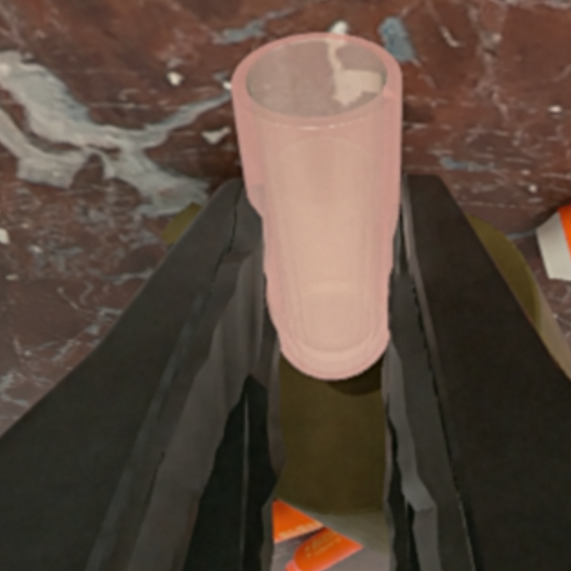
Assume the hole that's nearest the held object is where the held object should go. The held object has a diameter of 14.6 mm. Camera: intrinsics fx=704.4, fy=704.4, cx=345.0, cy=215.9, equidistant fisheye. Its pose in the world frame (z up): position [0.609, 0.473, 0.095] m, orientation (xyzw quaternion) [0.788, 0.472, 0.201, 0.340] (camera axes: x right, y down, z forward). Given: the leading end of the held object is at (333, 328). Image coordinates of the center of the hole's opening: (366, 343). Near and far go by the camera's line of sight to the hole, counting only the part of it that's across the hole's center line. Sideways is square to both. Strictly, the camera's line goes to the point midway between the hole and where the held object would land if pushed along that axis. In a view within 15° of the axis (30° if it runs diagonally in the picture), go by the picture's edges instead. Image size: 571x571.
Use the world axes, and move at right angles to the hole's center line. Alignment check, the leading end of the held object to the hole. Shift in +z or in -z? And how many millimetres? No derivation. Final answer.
3 mm -z
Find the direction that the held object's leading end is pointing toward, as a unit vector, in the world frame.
[0.89, -0.45, 0.02]
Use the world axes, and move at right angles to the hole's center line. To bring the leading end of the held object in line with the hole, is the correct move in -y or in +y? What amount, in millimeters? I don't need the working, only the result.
0 mm
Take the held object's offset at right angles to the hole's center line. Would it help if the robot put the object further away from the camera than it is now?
Yes
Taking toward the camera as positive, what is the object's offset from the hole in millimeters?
3 mm
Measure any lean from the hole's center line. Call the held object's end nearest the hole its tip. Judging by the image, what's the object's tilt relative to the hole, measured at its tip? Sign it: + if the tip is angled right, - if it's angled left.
-22°
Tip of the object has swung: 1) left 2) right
1
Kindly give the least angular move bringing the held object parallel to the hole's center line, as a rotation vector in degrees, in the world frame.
[0, 1, 27]
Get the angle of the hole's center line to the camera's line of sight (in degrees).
41
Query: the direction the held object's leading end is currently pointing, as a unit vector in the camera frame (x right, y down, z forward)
[0.03, 0.70, 0.71]
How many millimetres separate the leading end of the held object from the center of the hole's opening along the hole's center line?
9 mm
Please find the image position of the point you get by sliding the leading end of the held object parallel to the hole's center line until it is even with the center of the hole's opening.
(369, 365)
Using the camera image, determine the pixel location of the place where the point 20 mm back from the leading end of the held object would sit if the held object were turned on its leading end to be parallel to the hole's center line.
(237, 228)
